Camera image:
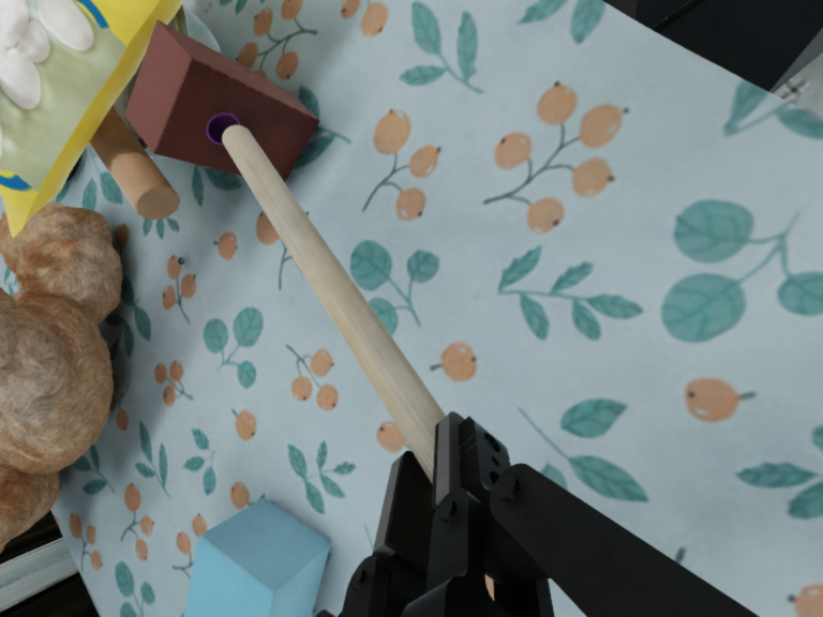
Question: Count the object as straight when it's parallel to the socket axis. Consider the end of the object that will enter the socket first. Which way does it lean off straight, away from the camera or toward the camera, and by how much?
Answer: Away from the camera, 9°
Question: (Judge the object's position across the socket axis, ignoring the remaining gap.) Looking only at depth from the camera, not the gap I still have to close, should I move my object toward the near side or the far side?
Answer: Toward the far side.
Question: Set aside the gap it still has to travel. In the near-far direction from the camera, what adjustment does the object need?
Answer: Move it farther from the camera.
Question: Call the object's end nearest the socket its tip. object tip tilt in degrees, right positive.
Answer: 5
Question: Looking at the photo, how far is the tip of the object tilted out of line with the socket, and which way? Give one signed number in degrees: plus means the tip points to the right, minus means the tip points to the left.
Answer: 5°
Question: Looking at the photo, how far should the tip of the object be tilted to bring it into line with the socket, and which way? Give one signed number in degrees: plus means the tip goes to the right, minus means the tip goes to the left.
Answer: -5°
